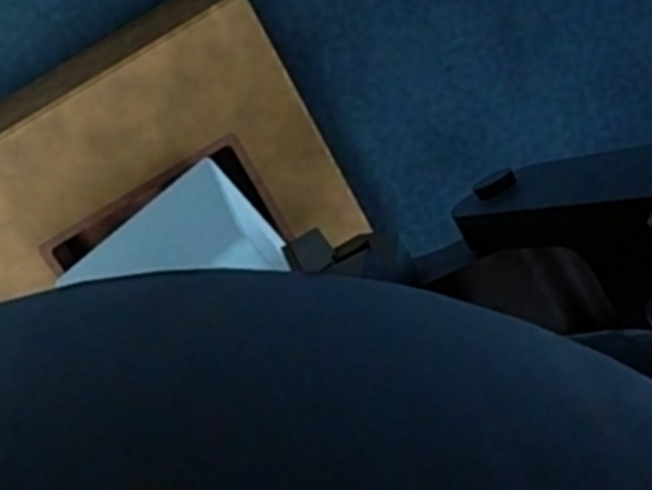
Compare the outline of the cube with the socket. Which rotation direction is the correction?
Clockwise
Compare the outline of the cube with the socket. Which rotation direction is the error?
Counterclockwise
